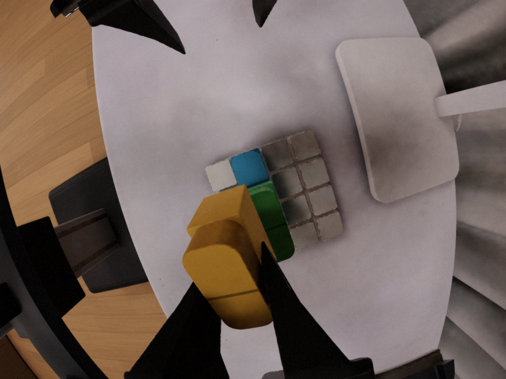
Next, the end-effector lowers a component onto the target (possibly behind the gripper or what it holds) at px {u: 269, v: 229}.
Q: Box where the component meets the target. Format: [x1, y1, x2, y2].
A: [150, 120, 350, 320]
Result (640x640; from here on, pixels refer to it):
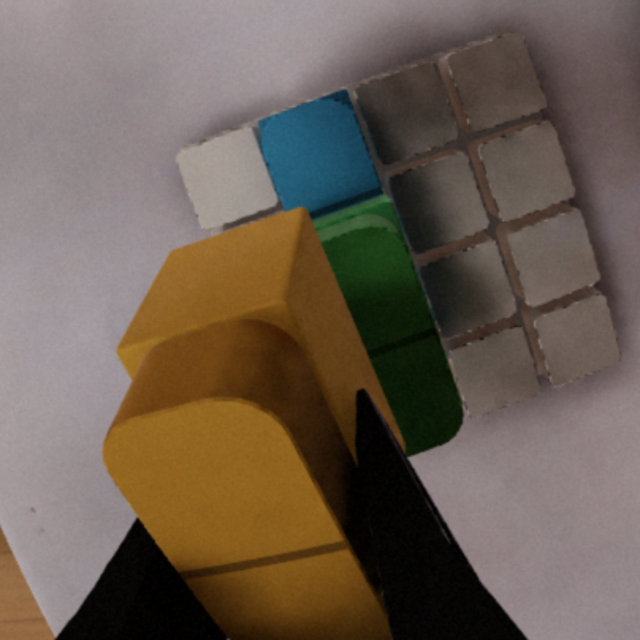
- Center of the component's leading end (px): (293, 356)
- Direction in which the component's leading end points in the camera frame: [0.05, -0.38, 0.92]
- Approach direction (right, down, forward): [0.01, -0.14, 0.99]
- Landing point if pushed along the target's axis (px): (298, 326)
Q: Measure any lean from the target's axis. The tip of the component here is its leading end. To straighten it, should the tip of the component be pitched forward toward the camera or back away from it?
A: The tip should be pitched back away from the camera.
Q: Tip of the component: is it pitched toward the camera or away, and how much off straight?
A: Toward, 14.6°
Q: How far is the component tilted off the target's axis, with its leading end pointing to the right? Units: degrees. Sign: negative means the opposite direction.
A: 2.9
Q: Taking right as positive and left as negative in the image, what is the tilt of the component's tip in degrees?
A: 2.9°
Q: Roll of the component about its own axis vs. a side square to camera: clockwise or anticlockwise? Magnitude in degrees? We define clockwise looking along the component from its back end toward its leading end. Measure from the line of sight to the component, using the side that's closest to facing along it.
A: Anticlockwise, 30.2°
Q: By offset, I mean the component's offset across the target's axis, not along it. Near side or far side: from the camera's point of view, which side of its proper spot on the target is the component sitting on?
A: Near side
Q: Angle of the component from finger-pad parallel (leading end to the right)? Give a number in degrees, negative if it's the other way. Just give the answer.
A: -0.6
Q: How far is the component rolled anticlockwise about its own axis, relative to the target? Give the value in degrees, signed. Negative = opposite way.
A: 0.1
